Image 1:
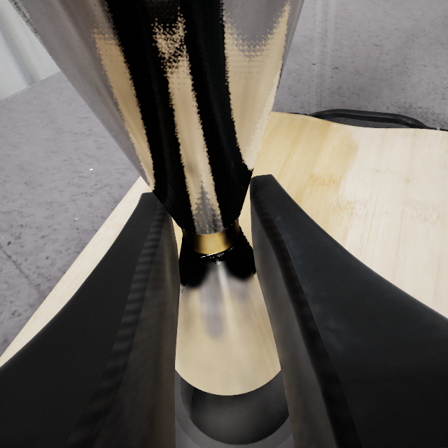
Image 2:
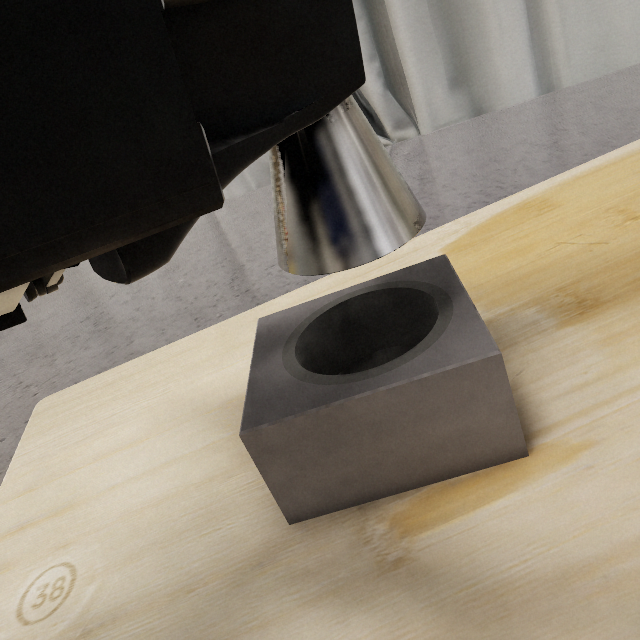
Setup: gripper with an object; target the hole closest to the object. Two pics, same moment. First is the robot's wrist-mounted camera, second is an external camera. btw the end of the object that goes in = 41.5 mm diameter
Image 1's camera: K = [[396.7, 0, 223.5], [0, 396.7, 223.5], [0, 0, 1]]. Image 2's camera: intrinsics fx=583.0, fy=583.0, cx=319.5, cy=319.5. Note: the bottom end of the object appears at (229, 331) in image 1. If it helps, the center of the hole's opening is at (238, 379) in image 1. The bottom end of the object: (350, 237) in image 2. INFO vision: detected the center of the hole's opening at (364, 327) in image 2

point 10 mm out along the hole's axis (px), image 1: (235, 368)
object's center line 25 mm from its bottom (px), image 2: (320, 147)
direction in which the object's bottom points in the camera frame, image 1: [0.10, 0.69, 0.72]
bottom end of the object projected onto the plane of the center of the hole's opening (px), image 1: (236, 363)

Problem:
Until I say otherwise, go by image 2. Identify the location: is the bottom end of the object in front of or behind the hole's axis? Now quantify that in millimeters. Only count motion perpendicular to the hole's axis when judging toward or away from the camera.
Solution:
behind, 3.3 mm

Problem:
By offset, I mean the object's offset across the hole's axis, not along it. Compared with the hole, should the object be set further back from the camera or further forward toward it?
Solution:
Further forward
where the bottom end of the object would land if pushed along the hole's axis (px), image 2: (379, 316)
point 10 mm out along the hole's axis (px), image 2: (353, 298)

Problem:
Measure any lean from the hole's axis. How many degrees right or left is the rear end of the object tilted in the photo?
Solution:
2° right.

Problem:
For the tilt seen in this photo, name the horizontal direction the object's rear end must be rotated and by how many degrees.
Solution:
Left, 2°
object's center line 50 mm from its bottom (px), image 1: (210, 227)
